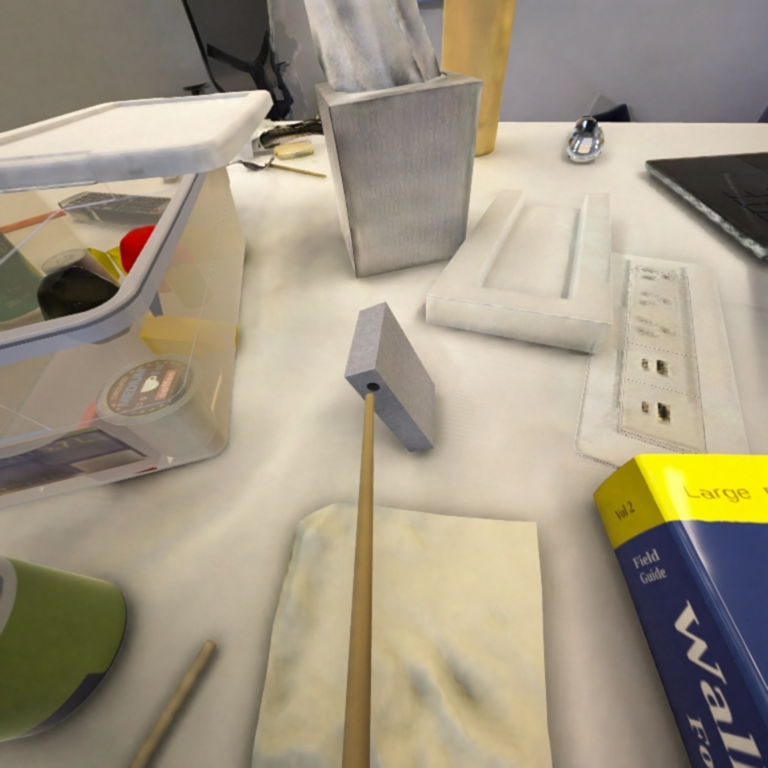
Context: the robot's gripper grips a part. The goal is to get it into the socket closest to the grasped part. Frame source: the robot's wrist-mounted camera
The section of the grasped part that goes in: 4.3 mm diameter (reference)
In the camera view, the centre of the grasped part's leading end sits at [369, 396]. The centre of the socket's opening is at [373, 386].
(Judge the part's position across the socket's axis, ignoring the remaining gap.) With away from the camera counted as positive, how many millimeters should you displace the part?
3.2 mm

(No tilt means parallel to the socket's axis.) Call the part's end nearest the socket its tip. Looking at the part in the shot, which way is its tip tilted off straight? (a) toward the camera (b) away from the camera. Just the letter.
b

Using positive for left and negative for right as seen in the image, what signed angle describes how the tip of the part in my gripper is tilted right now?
5°

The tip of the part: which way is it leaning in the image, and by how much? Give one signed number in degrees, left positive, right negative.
5°
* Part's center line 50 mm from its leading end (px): [365, 507]
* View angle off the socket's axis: 51°
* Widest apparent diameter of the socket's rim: 13 px
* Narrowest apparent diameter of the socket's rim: 8 px
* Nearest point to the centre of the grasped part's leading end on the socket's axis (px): [371, 400]
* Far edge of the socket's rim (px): [372, 391]
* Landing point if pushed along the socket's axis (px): [372, 382]
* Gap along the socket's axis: 0.77 cm
